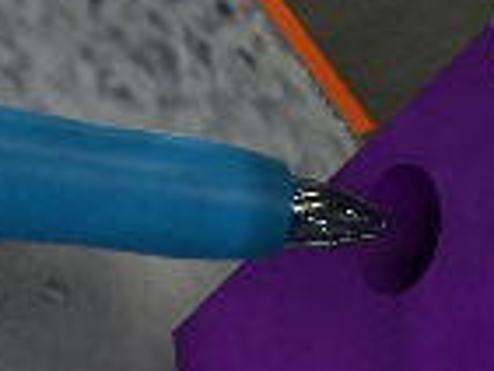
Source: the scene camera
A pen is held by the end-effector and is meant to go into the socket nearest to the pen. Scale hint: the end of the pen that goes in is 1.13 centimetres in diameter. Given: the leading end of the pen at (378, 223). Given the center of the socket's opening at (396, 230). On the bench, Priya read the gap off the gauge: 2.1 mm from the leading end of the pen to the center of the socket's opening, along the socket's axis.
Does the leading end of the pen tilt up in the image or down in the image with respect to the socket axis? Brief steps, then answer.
Leading end at (378, 223)
30 mm back along its center line: (84, 185)
If it were straight, that would be at (95, 165)
The difference has a component of 21.2 px down in the image
At about 11.9 px/mm, that's 21.2 / 11.9 = 1.8 mm
Its tail end leans asin(1.8 / 30) = 3° that way, so its leading end points up in the image
Answer: up
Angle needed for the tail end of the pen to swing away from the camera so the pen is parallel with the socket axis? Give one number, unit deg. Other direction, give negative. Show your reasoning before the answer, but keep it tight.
Leading end at (378, 223)
30 mm back along its center line: (84, 185)
If it were straight, that would be at (95, 165)
The difference has a component of 8.7 px away from the camera
At about 4.36 px/mm, that's 8.7 / 4.36 = 2.0 mm
Its tail end leans asin(2.0 / 30) = 4° that way, so its leading end points toward the camera
Answer: -4
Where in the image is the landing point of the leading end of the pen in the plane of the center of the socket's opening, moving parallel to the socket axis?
(394, 226)
